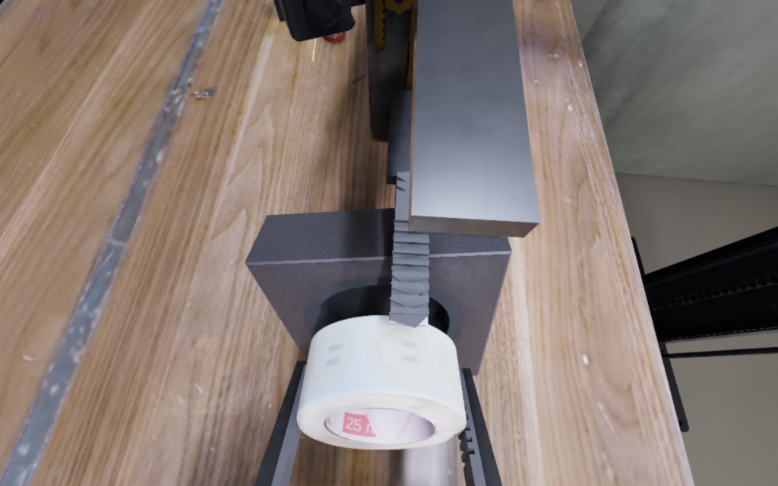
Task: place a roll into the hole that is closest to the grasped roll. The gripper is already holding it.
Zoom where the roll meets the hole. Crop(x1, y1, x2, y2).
crop(260, 226, 520, 486)
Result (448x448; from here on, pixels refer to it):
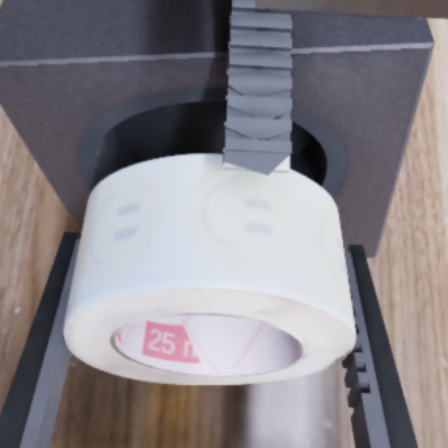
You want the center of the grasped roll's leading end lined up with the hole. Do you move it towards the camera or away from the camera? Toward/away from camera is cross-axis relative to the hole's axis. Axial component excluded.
Away
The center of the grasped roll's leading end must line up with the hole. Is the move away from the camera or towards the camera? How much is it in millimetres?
Away, 3 mm
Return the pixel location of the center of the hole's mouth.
(210, 172)
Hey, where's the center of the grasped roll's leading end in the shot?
(210, 221)
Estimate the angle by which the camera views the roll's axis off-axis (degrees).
64 degrees
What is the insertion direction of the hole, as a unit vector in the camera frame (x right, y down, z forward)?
[0.02, -0.70, 0.71]
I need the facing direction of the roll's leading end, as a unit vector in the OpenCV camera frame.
[0.02, -0.70, 0.71]
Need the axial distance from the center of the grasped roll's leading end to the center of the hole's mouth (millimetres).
16 mm
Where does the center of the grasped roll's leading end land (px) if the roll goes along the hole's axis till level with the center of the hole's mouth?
(212, 166)
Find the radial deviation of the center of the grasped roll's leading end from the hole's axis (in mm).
3 mm
